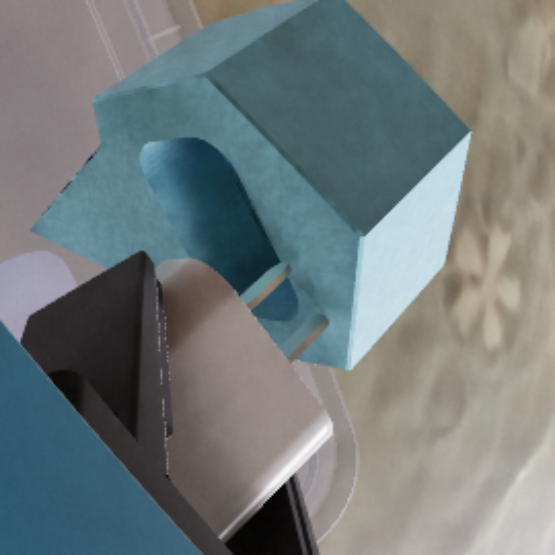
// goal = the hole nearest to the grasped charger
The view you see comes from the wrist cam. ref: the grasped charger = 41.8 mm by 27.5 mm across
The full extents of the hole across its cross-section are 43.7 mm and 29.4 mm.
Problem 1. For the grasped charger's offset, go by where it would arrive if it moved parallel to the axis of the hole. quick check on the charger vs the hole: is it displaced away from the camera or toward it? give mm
toward the camera, 12 mm
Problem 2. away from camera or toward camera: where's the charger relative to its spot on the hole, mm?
toward camera, 12 mm
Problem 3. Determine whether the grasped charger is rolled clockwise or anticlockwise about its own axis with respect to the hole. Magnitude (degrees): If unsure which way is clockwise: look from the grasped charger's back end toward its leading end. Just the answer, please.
anticlockwise, 12°
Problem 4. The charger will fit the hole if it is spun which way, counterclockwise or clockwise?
clockwise
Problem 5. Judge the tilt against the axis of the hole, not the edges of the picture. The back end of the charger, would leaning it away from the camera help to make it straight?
No
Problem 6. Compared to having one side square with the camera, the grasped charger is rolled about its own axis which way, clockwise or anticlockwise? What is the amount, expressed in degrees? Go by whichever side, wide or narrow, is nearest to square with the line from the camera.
clockwise, 21°
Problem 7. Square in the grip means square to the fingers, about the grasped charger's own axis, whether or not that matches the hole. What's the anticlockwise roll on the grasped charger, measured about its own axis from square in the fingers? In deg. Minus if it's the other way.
12
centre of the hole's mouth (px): [218, 233]
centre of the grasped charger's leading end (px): [306, 290]
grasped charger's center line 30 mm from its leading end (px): [192, 399]
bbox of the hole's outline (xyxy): [140, 138, 297, 321]
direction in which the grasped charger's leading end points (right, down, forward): [0.70, -0.67, 0.26]
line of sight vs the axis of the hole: 59°
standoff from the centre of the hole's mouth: 1 mm
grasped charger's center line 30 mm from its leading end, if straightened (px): [200, 395]
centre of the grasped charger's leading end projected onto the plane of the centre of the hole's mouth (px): [310, 286]
